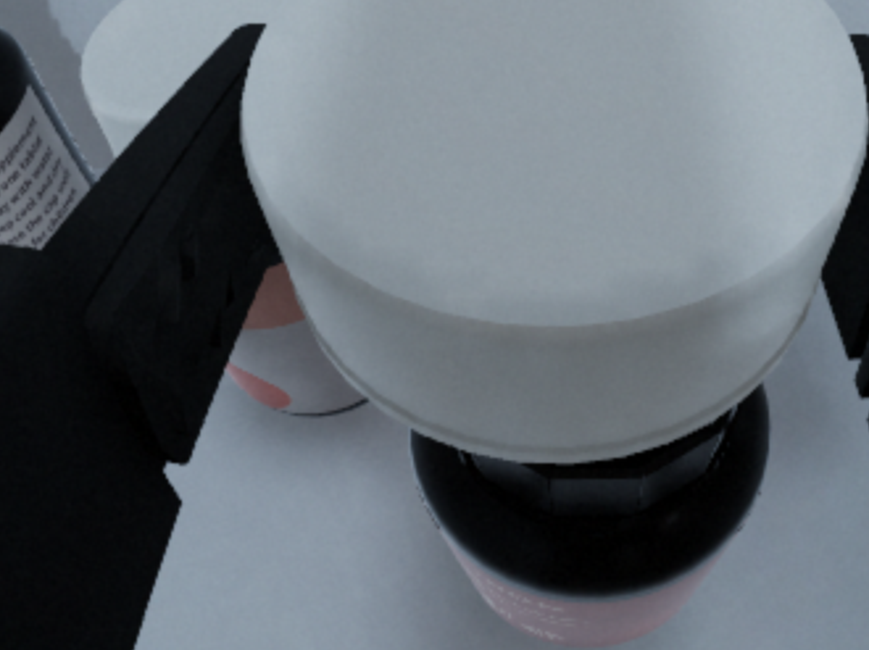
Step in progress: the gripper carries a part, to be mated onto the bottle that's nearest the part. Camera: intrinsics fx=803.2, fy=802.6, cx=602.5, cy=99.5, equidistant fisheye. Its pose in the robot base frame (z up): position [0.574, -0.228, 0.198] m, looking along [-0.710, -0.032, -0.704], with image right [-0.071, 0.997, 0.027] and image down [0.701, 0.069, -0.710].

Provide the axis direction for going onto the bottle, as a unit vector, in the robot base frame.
[0.00, 0.00, -1.00]
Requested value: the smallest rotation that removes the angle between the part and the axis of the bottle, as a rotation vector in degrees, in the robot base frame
[1, 0, 0]
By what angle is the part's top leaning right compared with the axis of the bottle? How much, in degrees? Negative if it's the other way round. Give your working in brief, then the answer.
Bottom at (555, 207)
10 mm back along its center line: (554, 131)
If it were straight, that would be at (552, 131)
The difference has a component of 1.6 px right
At about 12.47 px/mm, that's 1.6 / 12.47 = 0.1 mm
Its top leans asin(0.1 / 10) = 1° that way, so its bottom points left
=> 1
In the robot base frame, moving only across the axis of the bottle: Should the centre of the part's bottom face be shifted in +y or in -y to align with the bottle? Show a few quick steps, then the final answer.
Move right ≈ 4.1 mm, along [-0.09, 1.00, 0.00]
Move away from the camera ≈ 6.3 mm, along [-1.00, -0.09, 0.00]
y: 4.1 × 1.0 + 6.3 × -0.09 = 3.5 mm
=> +y
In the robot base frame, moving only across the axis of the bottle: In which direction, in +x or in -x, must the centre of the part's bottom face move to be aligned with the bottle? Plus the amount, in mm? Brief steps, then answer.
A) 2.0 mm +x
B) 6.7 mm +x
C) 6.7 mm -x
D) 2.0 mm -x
Move right ≈ 4.1 mm, along [-0.09, 1.00, 0.00]
Move away from the camera ≈ 6.3 mm, along [-1.00, -0.09, 0.00]
x: 4.1 × -0.09 + 6.3 × -1.0 = -6.7 mm
=> C
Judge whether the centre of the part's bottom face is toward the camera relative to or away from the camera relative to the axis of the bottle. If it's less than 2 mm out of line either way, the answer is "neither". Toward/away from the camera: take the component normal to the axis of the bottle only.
toward
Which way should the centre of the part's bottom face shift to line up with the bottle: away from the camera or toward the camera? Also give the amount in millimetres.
6.3 mm away
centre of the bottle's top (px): (593, 327)
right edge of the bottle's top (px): (754, 324)
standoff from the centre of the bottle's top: 33.5 mm
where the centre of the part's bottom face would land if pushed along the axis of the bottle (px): (560, 371)
